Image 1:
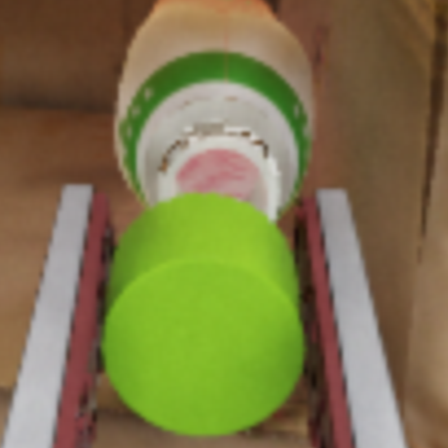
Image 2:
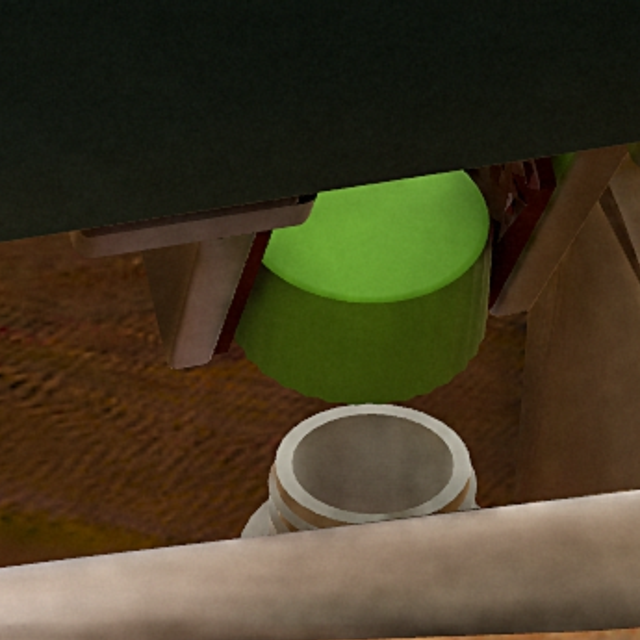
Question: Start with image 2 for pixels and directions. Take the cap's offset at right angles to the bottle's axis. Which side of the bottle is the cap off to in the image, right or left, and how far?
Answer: Left, 2.2 mm

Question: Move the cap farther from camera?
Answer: Yes

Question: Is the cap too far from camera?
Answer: No

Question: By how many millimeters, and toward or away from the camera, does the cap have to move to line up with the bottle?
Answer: 4.1 mm away from the camera.

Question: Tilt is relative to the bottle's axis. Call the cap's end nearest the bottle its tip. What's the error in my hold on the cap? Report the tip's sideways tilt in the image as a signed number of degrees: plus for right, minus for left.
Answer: -2°

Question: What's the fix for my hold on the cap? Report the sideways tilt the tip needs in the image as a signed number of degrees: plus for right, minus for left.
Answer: 2°

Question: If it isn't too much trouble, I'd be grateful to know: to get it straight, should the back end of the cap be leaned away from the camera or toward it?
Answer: Away

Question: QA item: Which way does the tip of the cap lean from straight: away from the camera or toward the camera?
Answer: The tip leans 8° away from the camera.
